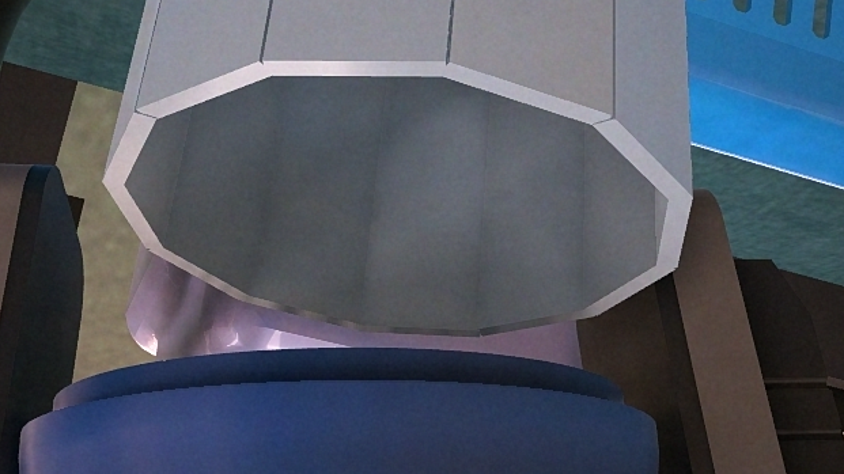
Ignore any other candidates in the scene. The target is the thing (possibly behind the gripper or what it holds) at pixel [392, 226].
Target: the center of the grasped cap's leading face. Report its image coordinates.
x=338, y=410
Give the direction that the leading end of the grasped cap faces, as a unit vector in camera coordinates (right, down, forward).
[-0.01, -0.93, 0.36]
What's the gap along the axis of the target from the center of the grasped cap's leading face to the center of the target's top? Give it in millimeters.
8.5 mm
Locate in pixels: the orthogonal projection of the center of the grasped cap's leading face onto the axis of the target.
x=379, y=345
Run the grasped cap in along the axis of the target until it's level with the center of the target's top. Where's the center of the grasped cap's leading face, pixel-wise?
x=351, y=304
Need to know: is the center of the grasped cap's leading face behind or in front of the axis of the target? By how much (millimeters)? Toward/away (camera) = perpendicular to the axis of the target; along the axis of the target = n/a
behind, 14.0 mm
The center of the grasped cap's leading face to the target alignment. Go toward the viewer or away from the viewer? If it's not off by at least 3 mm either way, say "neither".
toward
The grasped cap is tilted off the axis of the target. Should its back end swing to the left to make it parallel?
yes
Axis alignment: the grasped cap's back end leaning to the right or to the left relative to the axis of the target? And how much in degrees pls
right, 7°
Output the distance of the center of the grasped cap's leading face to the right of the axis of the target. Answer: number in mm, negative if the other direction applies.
-2.3
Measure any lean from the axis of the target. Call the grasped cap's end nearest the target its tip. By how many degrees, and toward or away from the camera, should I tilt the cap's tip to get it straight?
8 degrees, away from the camera.
